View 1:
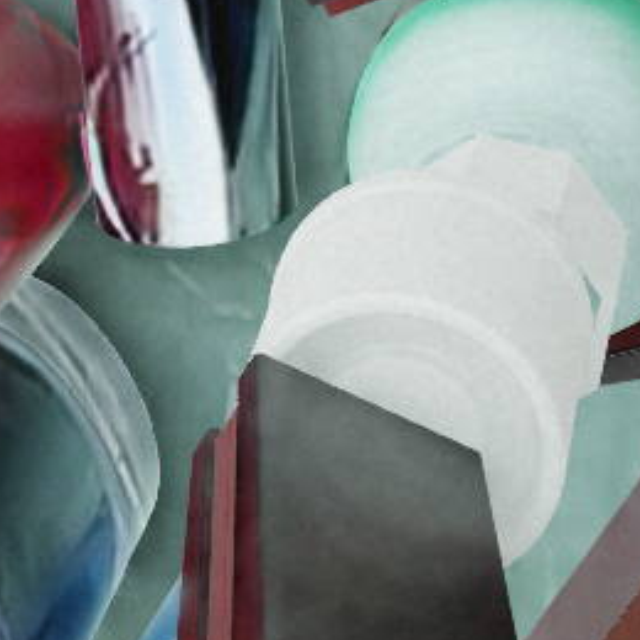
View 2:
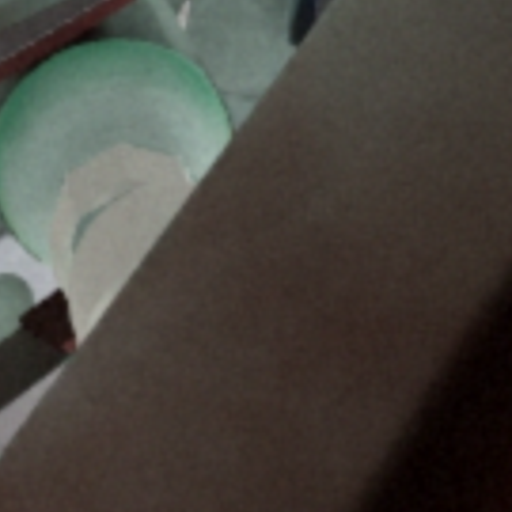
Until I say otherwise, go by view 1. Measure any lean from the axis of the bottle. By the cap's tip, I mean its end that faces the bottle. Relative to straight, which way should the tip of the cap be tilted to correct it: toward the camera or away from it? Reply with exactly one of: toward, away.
away

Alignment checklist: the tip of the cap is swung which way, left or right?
left

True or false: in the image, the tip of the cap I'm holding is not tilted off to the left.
False

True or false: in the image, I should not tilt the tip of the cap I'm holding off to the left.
True

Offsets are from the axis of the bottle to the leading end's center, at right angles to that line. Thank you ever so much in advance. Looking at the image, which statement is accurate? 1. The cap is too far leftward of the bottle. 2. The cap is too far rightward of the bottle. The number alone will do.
1
